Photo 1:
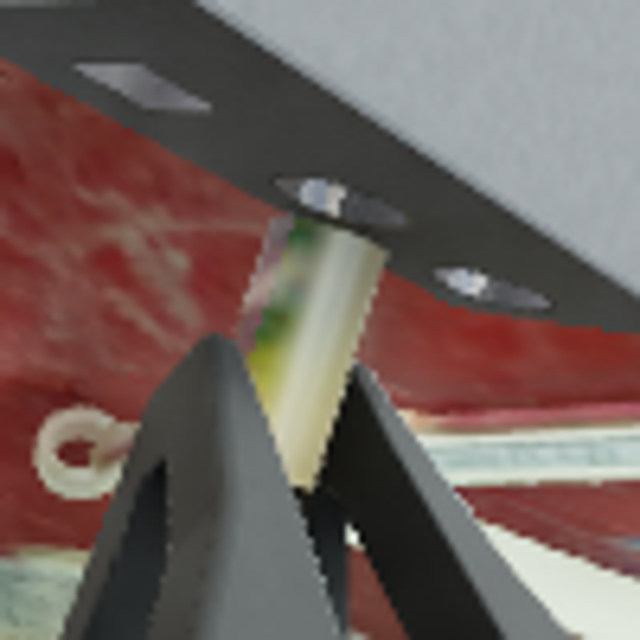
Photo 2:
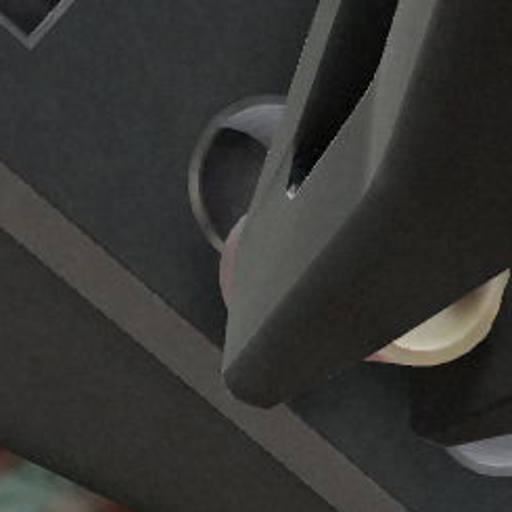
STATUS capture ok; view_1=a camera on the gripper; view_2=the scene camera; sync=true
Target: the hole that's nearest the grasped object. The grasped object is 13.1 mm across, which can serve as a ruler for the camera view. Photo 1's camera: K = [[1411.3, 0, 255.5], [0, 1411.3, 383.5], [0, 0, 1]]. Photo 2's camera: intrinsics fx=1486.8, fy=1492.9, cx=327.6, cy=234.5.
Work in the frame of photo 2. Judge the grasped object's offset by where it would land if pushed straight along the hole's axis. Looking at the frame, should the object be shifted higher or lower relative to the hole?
Higher
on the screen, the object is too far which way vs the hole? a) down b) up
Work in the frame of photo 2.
a
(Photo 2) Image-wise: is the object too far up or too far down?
Too far down
